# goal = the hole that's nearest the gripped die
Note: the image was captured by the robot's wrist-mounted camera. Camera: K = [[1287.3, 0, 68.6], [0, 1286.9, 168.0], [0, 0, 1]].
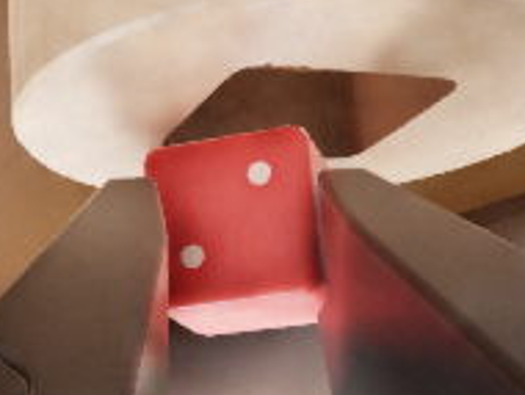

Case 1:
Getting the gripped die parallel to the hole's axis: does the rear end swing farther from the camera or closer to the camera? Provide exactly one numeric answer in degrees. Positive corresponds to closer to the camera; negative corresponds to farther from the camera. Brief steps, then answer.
If it were straight, the gripped die would be seen about 72° from end-on
It's seen about 72° from end-on
Its rear end leans 72 - 72 = 0°
Answer: 0
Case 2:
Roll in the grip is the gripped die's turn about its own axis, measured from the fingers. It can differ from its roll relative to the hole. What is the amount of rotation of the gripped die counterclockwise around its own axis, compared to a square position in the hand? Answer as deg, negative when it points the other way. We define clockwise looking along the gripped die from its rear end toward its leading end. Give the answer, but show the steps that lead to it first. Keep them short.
Across its leading end, its midline runs from [161, 168] to [320, 142]
Square in the fingers, that would run from [158, 160] to [321, 151]
So it's rolled about 19° counterclockwise
Answer: 19
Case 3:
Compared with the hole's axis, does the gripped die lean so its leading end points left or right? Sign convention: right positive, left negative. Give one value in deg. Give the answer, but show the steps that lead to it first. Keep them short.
Leading end at [239, 155]
10 mm back along its center line: [250, 268]
If it were straight, that would be at [250, 268]
The difference has a component of 0.2 px right
At about 12.07 px/mm, that's 0.2 / 12.07 = 0.0 mm
Its rear end leans asin(0.0 / 10) = 0° that way
Answer: 0
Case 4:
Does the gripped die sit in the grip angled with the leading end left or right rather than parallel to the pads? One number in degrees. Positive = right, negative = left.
-1
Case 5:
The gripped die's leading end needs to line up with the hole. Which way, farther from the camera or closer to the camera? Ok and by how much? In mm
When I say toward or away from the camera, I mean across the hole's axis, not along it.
Closer, 6.1 mm
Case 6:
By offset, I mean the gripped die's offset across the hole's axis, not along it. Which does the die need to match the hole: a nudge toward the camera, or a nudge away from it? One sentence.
It needs a nudge toward the camera.
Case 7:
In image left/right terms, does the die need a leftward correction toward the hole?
No
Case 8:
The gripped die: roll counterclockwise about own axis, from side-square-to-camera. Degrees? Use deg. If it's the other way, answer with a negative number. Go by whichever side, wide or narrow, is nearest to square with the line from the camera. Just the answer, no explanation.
12
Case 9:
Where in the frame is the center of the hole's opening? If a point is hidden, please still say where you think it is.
[303, 116]
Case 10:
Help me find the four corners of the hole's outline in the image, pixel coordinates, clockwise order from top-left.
[152, 149], [242, 62], [471, 79], [351, 160]
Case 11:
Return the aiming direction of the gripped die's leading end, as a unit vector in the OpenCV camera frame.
[-0.05, -0.95, 0.31]
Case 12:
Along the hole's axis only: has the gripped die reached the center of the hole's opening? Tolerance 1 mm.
Yes
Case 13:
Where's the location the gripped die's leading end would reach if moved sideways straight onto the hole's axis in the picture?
[304, 125]
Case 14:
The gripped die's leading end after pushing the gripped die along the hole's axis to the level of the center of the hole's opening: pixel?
[238, 147]
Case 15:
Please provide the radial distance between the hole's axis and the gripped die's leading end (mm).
8.3 mm
